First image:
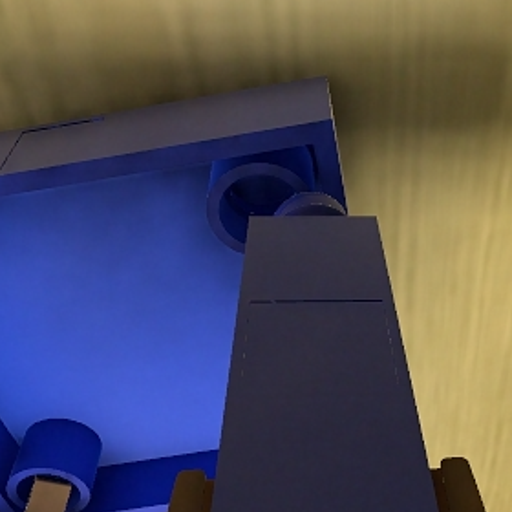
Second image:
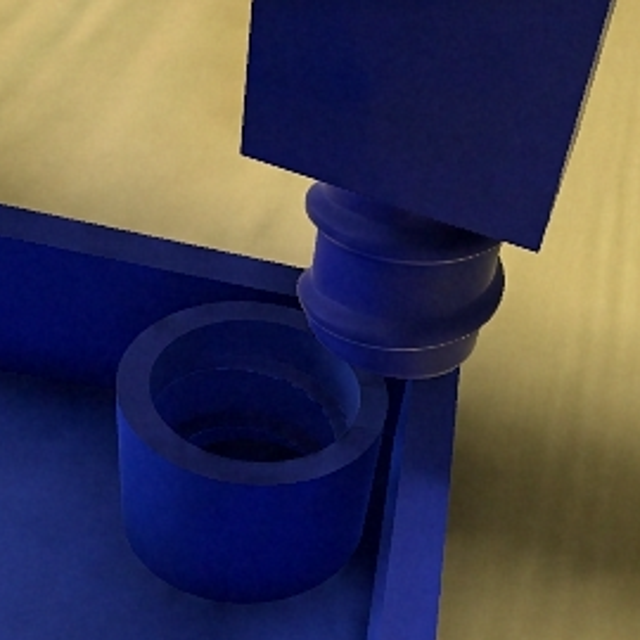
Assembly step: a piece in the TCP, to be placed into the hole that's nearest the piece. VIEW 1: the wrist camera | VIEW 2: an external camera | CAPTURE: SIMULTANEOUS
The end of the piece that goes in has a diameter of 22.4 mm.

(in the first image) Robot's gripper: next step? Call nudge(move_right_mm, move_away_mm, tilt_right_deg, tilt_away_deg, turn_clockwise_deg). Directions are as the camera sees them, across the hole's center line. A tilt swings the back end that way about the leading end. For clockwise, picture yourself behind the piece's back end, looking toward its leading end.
nudge(-13.8, 4.2, 1, 7, 0)
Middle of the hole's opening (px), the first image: (261, 212)
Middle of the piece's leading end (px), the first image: (311, 224)
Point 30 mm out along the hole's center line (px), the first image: (259, 274)
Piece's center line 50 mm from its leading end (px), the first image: (314, 329)
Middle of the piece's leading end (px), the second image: (392, 327)
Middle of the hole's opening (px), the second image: (258, 387)
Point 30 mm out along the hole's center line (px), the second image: (274, 194)
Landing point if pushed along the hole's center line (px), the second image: (377, 400)
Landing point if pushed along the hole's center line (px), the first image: (309, 199)
